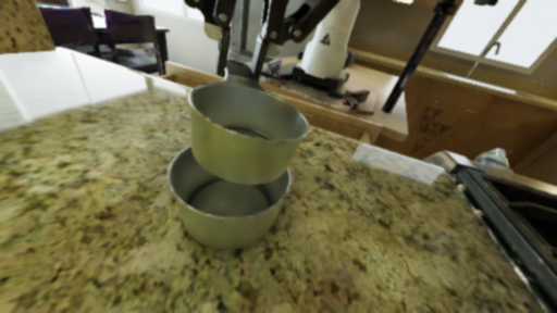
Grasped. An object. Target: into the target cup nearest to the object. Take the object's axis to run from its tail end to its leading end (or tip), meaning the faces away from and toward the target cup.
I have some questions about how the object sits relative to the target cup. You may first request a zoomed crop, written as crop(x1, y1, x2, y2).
crop(120, 30, 350, 260)
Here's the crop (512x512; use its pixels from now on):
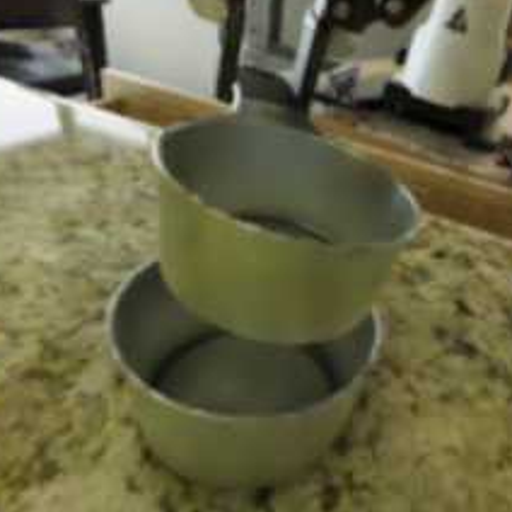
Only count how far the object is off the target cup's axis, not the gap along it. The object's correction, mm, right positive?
-5 mm
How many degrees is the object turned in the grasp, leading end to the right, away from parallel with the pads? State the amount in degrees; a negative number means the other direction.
-1
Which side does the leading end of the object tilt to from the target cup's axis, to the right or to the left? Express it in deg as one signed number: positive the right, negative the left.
-6
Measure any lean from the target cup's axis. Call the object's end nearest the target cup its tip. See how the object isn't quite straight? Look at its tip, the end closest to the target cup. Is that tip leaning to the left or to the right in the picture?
Left
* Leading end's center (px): (273, 270)
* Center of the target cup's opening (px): (255, 308)
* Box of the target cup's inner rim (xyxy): [113, 239, 376, 414]
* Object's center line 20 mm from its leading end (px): (287, 216)
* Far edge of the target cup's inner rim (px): (262, 240)
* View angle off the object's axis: 55°
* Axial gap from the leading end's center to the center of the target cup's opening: 15 mm
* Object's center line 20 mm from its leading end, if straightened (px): (279, 215)
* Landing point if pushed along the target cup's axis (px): (269, 306)
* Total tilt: 6°
